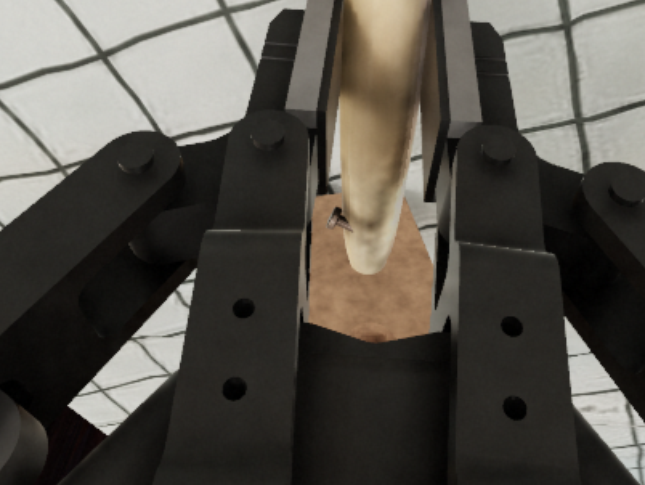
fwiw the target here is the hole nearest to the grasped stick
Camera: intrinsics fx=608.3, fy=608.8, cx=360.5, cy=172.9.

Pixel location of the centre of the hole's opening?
(369, 346)
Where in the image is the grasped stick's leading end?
(367, 260)
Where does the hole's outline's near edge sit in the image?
(367, 372)
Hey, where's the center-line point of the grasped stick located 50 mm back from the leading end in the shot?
(378, 110)
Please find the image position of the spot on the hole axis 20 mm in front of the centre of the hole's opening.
(374, 308)
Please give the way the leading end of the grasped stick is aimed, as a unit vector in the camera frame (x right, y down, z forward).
[-0.04, 0.77, 0.64]
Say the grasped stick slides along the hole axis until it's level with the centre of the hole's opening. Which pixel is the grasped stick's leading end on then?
(361, 321)
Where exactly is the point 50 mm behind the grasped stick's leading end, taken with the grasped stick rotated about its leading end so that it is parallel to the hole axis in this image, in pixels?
(381, 119)
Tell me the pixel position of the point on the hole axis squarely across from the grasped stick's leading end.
(377, 286)
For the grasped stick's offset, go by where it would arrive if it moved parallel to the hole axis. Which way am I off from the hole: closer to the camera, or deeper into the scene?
Deeper into the scene.
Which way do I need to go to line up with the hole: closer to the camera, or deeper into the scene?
Closer to the camera.
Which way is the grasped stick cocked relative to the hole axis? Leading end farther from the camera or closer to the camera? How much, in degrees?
Closer, 4 deg
